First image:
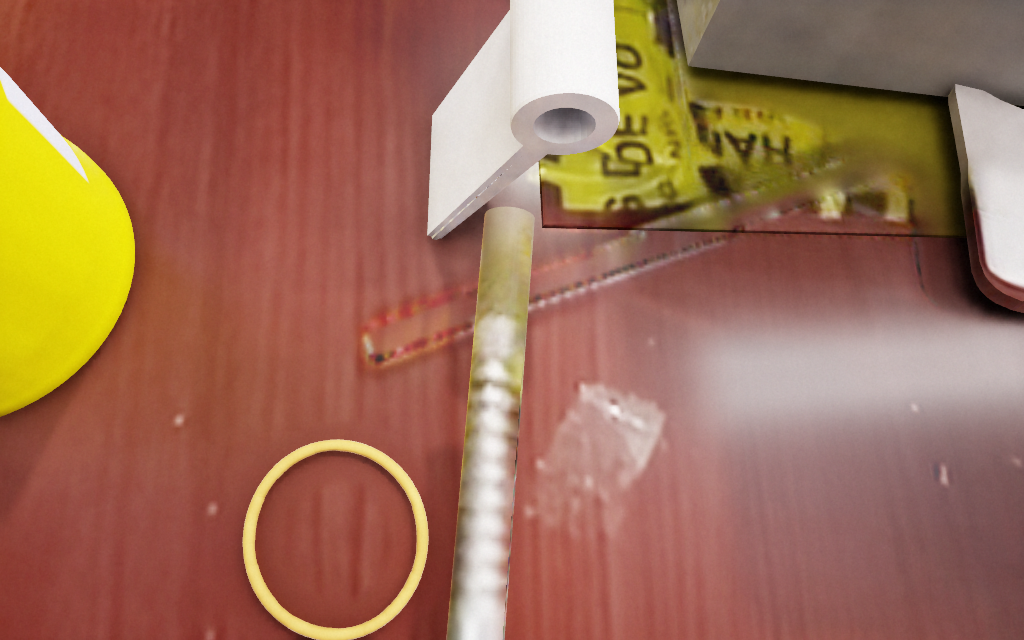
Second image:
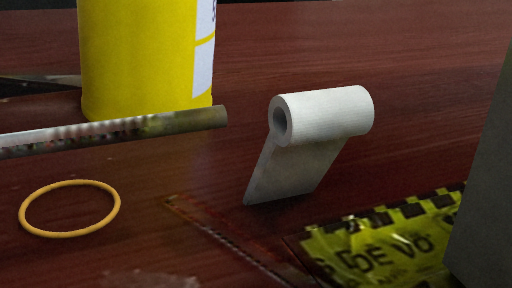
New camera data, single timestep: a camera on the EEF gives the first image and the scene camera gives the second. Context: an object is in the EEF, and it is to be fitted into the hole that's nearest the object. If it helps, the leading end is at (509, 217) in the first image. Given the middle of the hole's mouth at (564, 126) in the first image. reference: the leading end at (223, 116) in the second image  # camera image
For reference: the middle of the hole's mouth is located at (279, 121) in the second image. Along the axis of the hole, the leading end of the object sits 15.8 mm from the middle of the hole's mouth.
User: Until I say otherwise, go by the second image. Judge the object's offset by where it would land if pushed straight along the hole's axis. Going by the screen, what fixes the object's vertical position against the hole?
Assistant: Bring it lower

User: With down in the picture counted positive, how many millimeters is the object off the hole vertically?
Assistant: -4.1 mm

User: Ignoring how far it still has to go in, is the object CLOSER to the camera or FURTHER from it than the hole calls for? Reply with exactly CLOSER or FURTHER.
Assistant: FURTHER

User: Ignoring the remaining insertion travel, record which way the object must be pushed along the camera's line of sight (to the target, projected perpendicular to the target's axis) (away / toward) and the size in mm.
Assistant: Toward, 7.5 mm

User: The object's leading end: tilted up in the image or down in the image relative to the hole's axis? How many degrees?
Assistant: Up, 0.7°

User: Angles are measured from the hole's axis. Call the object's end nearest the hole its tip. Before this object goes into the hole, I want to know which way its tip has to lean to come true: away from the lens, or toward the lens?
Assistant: Away from the lens

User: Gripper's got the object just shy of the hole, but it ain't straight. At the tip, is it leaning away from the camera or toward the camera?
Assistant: Toward
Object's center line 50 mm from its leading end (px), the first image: (482, 580)
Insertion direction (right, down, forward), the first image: [0.00, -0.96, 0.29]
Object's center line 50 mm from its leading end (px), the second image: (61, 139)
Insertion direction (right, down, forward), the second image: [0.90, -0.14, 0.41]
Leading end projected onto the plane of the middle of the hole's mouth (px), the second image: (267, 110)
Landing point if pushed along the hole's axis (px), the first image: (509, 123)

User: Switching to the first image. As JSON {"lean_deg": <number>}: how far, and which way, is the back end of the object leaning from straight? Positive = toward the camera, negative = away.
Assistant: {"lean_deg": -2.3}

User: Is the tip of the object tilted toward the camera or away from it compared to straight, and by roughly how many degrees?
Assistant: Toward the camera, 2.3°
